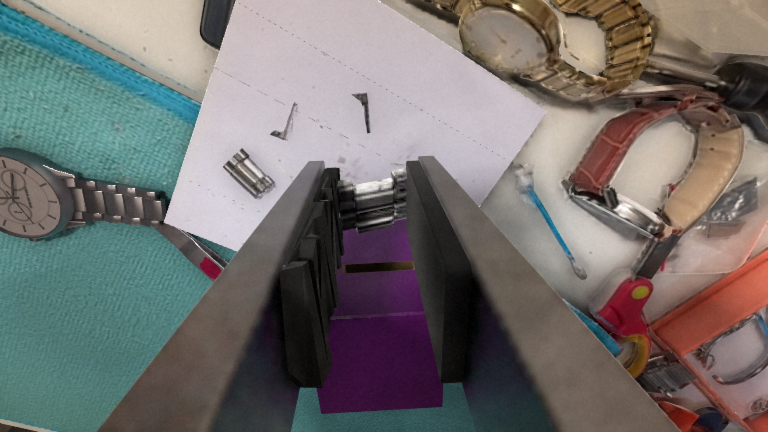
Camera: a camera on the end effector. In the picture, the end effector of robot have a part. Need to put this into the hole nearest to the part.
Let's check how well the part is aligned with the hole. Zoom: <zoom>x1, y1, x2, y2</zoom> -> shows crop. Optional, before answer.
<zoom>290, 120, 480, 310</zoom>
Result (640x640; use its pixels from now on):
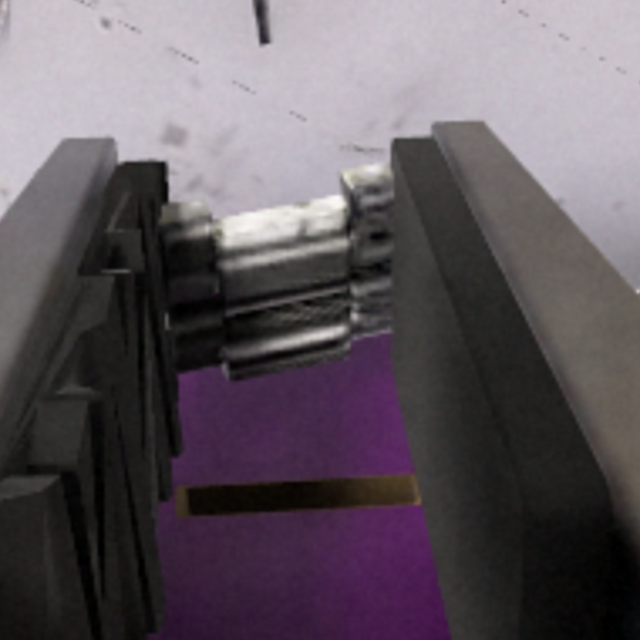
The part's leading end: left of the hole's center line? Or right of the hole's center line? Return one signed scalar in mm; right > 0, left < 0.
-0.3
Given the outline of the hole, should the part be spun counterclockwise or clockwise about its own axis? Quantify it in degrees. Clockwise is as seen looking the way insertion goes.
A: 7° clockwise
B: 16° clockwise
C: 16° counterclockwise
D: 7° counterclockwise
B
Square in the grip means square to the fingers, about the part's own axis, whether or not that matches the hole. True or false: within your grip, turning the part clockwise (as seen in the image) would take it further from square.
False
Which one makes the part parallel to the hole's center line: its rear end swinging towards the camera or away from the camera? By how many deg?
14° away
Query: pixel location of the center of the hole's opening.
[299, 495]
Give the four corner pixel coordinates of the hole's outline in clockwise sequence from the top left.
[186, 487], [411, 474], [417, 503], [182, 516]
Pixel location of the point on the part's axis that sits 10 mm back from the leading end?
[282, 260]
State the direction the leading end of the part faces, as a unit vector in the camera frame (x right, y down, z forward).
[0.02, 0.77, 0.63]
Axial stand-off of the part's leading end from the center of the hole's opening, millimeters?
12.1 mm
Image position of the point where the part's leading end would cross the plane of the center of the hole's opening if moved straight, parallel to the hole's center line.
[295, 497]
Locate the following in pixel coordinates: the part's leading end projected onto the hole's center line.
[291, 363]
